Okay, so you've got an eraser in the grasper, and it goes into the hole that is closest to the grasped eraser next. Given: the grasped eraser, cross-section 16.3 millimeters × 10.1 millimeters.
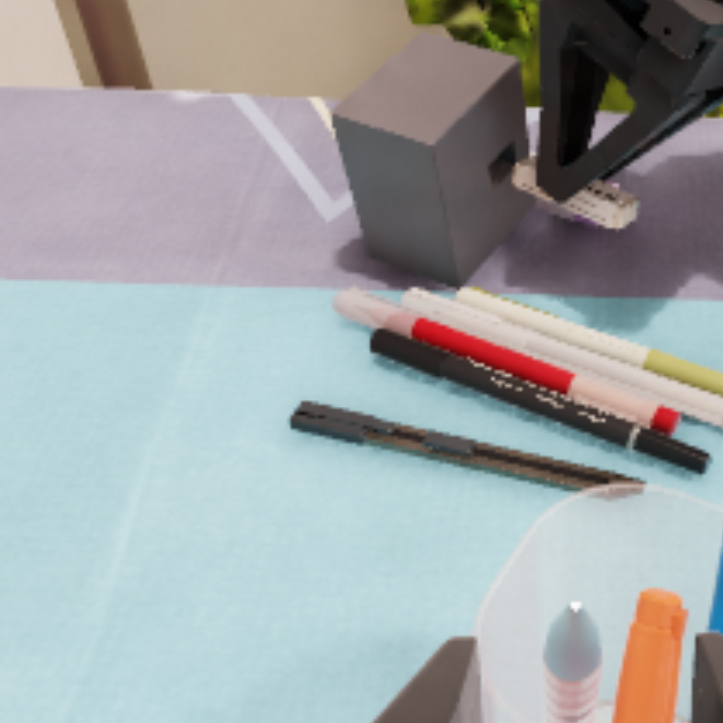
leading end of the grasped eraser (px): [523, 168]
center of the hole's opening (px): [502, 165]
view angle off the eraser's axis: 64°
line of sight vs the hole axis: 61°
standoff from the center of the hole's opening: 9.9 mm
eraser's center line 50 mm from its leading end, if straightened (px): [630, 202]
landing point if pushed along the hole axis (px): [503, 162]
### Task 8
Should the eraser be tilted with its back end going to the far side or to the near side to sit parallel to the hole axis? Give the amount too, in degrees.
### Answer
near side, 1°
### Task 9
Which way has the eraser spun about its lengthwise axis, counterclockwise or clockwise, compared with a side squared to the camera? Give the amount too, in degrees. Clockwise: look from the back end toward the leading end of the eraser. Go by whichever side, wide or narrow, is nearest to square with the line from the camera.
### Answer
Hard to tell from this view: probably between 6° clockwise and 34° counterclockwise. A closer look or another angle would help.
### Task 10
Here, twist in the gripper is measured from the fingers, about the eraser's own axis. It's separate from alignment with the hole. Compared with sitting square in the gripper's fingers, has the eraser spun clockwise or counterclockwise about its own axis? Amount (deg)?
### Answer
Unclear from this view: somewhere between 2° clockwise and 38° counterclockwise. I'd look again from closer, or from another side.
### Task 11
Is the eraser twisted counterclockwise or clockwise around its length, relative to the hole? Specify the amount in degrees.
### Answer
Hard to tell from this view: somewhere between 35° clockwise and 6° counterclockwise. I'd look again from closer, or from another side.
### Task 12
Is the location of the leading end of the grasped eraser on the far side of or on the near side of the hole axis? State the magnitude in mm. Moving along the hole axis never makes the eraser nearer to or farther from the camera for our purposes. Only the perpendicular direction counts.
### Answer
Can't tell exactly from this view: somewhere between 11.0 mm to the near side and 2.0 mm to the far side. I'd look again from closer, or from another side.
